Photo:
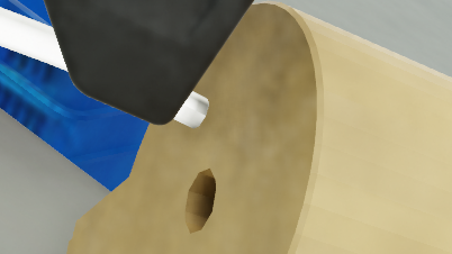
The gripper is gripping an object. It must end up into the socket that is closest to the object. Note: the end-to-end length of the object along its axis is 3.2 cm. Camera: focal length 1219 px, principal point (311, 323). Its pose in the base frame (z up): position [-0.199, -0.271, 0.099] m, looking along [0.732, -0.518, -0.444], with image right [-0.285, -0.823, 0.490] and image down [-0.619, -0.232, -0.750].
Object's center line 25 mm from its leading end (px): (8, 32)
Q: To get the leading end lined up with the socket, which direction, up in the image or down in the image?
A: Down
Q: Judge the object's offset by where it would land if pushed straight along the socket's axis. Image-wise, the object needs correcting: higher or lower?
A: Lower
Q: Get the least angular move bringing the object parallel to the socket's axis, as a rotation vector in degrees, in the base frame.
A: [-2, 0, 2]
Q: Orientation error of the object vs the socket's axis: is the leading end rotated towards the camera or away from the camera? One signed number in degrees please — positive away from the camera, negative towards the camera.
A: -1
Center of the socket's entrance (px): (200, 200)
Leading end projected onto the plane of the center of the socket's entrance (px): (236, 126)
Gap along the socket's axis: 4.9 mm
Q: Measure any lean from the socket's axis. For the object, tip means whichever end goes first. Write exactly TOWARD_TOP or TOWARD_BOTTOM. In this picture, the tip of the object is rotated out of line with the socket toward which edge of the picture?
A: TOWARD_BOTTOM
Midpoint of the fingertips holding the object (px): (114, 94)
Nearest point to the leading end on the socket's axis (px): (166, 189)
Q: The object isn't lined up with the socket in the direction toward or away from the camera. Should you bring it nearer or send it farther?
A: Farther
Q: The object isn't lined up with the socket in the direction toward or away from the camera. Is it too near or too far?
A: Too near
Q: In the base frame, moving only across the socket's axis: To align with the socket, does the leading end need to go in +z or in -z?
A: -z
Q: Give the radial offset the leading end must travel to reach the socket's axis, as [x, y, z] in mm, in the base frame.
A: [-1.4, 0.0, -10.6]
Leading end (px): (202, 114)
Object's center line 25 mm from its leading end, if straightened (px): (6, 41)
